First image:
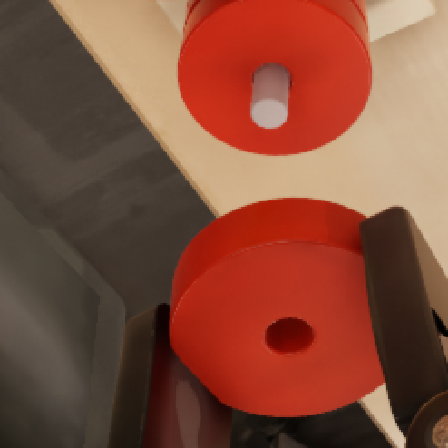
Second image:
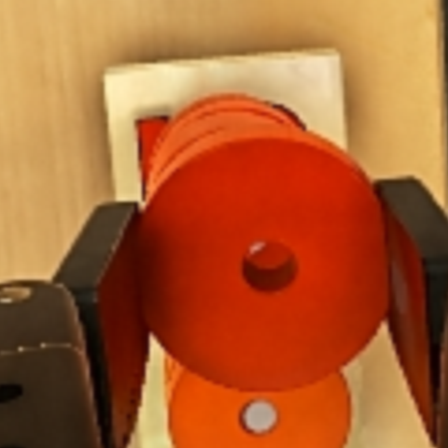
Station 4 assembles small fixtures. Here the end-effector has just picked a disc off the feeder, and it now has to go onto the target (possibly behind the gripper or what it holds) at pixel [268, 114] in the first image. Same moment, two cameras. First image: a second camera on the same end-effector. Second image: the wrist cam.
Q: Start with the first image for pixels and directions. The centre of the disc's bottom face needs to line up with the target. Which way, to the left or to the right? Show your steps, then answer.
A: Leading end at (290, 288), target at (268, 114)
Gap along the axis ≈ 35.0 mm
Pushed straight on, it lands at (294, 151)
Its miss has a component of 27.2 px to the right
Scale that way ≈ 5.45 px/mm
Offset = 27.2 / 5.45 = 5.0 mm
=> Left
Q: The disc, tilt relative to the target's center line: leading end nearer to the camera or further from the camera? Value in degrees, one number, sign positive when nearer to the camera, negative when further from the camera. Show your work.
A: If it were straight, the disc would be seen about 46° from end-on
It's seen about 43° from end-on
Its tail end leans 46 - 43 = 3° nearer to the camera, so its leading end points further from the camera
=> -3
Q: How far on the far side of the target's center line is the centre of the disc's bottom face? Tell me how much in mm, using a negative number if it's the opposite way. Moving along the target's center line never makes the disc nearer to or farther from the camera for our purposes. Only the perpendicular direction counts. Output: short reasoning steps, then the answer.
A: The first image: leading end at (290, 288), target at (268, 114)
The second image: leading end at (263, 244), target at (249, 235)
Let g be the gap along the axis, d the offset away from the first image's camera, and s the offset to the right in the first image
s ≈ 5.0 mm
In the first image it looks 27.2 mm out along the axis: 0.59 g + 0.81 d - 0.02 s = 27.2
In the second image it looks 1.7 mm out along the axis: 0.31 g - 0.72 d - 0.62 s = 1.7
Solving: g = 34.8 mm, d = 8.3 mm
=> 8.3
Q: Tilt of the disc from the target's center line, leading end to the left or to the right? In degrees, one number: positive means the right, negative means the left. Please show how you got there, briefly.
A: Leading end at (290, 288)
10 mm back along its center line: (293, 334)
If it were straight, that would be at (288, 336)
The difference has a component of 4.0 px to the right
At about 6.66 px/mm, that's 4.0 / 6.66 = 0.6 mm
Its tail end leans asin(0.6 / 10) = 3° that way, so its leading end points to the left
=> -3
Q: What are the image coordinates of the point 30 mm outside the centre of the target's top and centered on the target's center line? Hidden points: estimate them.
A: (261, 226)
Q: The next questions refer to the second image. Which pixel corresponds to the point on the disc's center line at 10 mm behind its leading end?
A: (264, 268)
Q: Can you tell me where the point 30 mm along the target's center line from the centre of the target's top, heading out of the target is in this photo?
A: (265, 294)
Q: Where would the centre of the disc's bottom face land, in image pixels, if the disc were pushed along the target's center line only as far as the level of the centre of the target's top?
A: (245, 185)
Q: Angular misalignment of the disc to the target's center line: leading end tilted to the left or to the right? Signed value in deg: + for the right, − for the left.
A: 5
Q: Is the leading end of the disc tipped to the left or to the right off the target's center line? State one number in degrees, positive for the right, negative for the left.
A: 5
